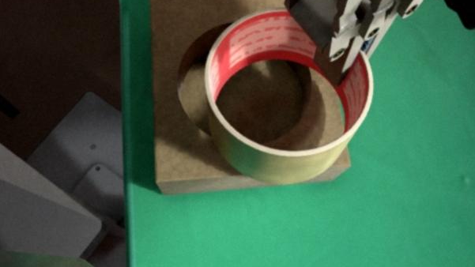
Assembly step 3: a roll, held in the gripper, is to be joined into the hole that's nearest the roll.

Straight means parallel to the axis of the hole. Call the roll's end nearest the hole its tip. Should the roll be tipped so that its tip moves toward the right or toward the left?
Its tip should move toward the left.
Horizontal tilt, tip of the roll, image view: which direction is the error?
Right
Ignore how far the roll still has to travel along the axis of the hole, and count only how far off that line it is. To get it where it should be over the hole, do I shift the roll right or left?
left
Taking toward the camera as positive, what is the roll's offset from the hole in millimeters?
21.2 mm
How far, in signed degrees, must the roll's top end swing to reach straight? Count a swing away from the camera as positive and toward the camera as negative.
-4°
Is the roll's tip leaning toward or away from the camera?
It's leaning toward the camera.
